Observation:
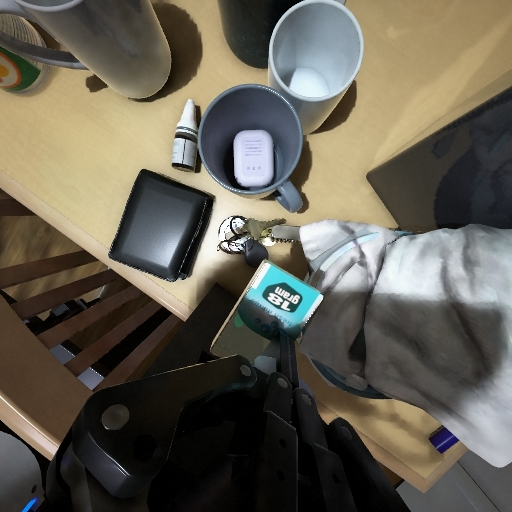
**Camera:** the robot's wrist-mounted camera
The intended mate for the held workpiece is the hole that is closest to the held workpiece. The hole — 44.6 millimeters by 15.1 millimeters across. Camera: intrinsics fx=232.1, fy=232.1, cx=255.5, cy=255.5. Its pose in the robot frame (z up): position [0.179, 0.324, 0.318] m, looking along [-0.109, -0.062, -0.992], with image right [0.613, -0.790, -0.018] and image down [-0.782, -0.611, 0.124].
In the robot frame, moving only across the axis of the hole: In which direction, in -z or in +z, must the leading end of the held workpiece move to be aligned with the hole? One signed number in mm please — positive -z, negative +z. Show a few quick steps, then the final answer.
Move right ≈ -0.2 mm, along [0.00, -0.96, 0.29]
Move away from the camera ≈ -3.2 mm, along [0.00, -0.29, -0.96]
z: -0.2 × 0.29 + -3.2 × -0.96 = 3.0 mm
Final answer: -3.0
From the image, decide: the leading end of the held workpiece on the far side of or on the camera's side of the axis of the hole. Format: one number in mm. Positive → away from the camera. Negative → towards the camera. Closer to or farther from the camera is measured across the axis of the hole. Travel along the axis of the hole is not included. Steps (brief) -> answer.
Leading end at (238, 362), hole at (226, 375)
Gap along the axis ≈ 10.4 mm
Pushed straight in, it lands at (228, 373)
Its miss has a component of 2.7 px away from the camera
Scale that way ≈ 0.85 px/mm
Offset = 2.7 / 0.85 = 3.2 mm
Final answer: 3.2
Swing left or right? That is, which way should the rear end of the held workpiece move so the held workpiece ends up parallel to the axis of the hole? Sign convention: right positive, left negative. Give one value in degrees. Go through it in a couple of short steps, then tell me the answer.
Leading end at (238, 362)
50 mm back along its center line: (276, 299)
If it were straight, that would be at (285, 305)
The difference has a component of 9.9 px left
At about 1.58 px/mm, that's 9.9 / 1.58 = 6.3 mm
Its rear end leans asin(6.3 / 50) = 7° that way, so its leading end points right
Final answer: 7
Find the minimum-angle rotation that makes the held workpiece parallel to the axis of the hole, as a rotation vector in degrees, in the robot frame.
[0, -1, -7]
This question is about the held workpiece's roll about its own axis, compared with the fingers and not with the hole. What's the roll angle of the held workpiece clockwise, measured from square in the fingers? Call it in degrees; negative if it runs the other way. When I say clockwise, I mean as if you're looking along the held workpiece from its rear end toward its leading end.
1
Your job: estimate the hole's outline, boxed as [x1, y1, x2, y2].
[196, 349, 253, 403]
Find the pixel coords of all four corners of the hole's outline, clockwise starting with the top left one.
(202, 349), (253, 386), (253, 403), (196, 362)
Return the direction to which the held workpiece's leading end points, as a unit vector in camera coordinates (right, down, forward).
[-0.51, 0.85, 0.10]
